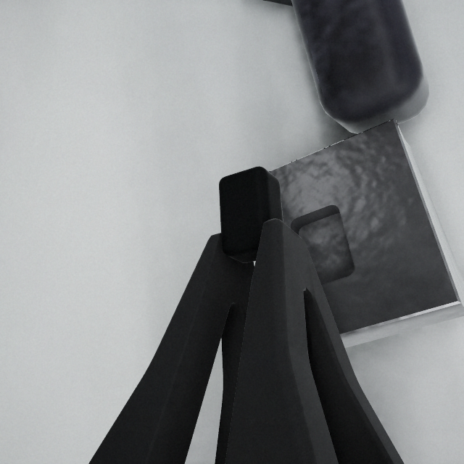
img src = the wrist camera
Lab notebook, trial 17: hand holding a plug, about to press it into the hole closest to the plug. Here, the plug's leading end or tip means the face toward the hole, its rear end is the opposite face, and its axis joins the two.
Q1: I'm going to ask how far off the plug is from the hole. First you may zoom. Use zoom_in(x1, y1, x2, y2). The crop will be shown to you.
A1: zoom_in(190, 150, 400, 360)
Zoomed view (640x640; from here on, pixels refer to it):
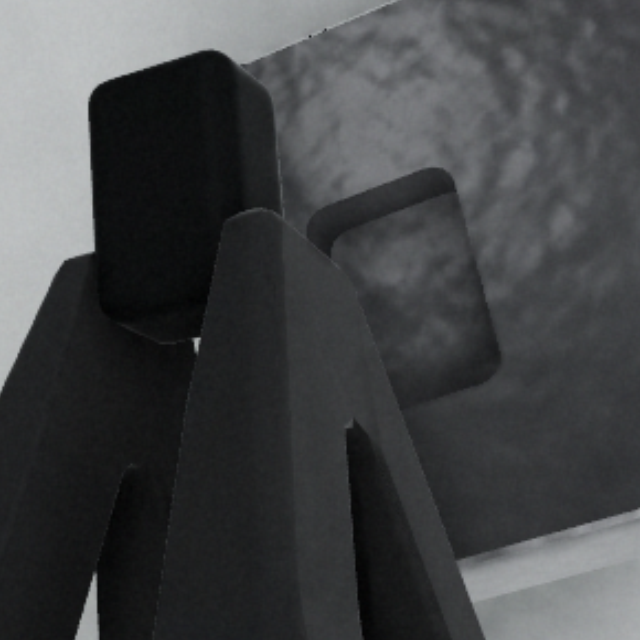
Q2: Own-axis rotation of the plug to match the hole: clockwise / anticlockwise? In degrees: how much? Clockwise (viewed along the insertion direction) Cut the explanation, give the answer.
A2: anticlockwise, 8°
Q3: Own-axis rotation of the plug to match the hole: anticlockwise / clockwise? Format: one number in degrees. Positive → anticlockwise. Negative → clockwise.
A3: 8
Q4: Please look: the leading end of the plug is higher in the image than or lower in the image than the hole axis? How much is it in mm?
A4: lower, 4.0 mm
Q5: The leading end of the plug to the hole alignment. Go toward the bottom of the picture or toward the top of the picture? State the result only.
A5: up
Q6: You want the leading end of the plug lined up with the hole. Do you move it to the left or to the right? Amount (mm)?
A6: right, 3.7 mm
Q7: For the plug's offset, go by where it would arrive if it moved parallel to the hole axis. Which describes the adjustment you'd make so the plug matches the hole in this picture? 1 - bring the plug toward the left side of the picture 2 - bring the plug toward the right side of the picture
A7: 2
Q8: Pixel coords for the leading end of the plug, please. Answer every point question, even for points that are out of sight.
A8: [219, 218]
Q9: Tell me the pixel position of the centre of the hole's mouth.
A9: [398, 291]
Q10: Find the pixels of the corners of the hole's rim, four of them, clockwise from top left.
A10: [301, 214], [448, 159], [506, 376], [347, 427]
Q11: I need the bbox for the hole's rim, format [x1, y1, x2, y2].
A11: [301, 159, 506, 427]
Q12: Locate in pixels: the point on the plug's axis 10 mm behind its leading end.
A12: [153, 177]
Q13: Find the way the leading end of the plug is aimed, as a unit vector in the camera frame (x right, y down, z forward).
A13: [0.51, 0.28, 0.82]
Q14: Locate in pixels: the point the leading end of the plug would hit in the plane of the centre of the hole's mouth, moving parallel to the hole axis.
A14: [362, 339]
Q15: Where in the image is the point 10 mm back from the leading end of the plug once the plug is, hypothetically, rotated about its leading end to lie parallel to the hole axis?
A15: [158, 167]
